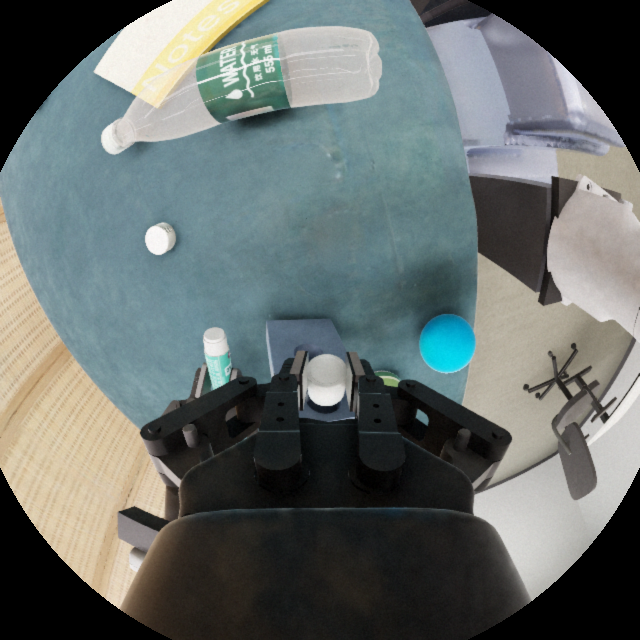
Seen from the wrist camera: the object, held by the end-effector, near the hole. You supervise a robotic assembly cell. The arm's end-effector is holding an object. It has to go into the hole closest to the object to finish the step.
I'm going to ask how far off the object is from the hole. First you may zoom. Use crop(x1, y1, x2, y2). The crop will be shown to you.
crop(270, 330, 370, 430)
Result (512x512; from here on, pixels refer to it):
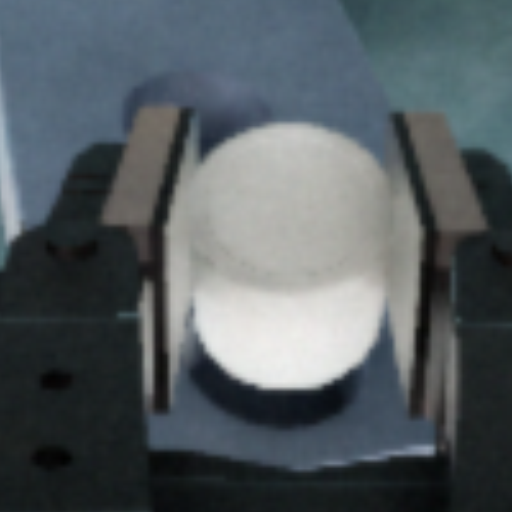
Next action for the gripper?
Swing the object's back end 6 degrees right and 12 degrees farther from the camera, pivoting on its leading end. Move the object 0.001 m closer to the camera. Then push it straight in.
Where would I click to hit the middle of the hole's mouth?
[275, 352]
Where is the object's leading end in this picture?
[288, 307]
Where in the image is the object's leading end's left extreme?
[196, 290]
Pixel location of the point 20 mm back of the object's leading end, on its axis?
[289, 226]
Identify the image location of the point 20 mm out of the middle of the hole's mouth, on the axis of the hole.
[297, 257]
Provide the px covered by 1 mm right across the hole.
7.2
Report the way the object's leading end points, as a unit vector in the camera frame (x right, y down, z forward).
[0.01, 0.72, 0.69]
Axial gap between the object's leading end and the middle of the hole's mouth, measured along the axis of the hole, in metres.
0.009 m
